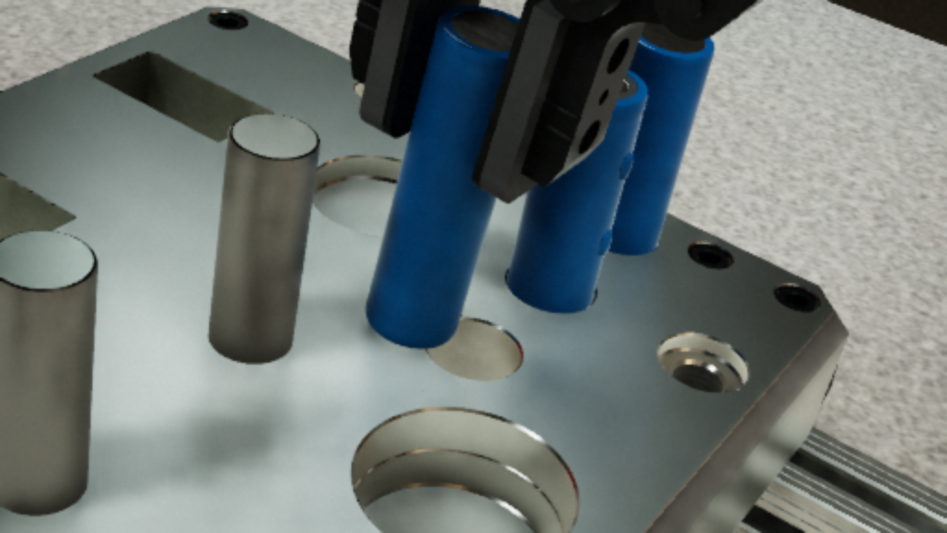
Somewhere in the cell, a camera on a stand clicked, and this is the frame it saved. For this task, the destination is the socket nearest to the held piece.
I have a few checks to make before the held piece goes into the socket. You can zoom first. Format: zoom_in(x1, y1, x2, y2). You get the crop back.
zoom_in(160, 0, 660, 500)
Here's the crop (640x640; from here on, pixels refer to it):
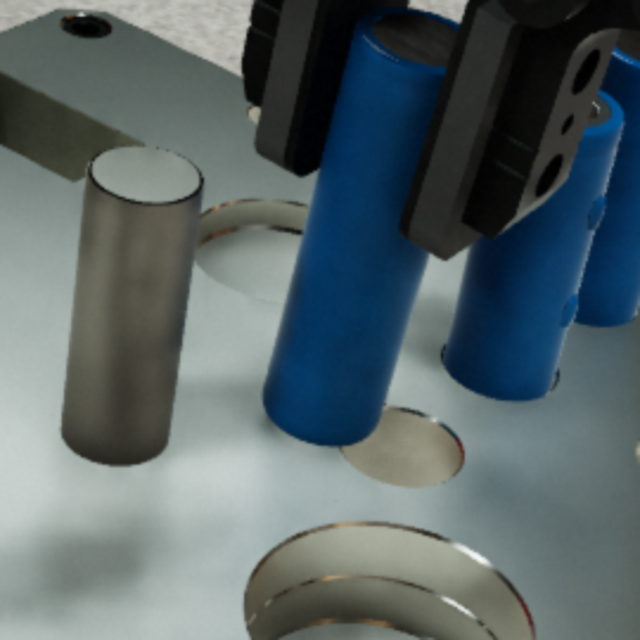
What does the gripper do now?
Swing the held piece's back end 3° left, pivoting on its lower end. Shift the held piece 13.0 mm right and 2.0 mm toward the camera. Then slide it straight in.
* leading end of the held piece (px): (319, 409)
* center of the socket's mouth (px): (401, 446)
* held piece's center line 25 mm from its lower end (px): (357, 275)
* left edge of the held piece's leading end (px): (261, 394)
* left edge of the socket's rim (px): (340, 433)
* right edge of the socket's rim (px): (462, 459)
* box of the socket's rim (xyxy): [340, 408, 461, 485]
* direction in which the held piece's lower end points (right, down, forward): [-0.24, 0.79, 0.57]
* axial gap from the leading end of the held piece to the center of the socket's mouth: 2.0 mm
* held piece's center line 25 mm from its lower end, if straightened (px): (347, 271)
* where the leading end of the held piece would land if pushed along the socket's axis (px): (317, 420)
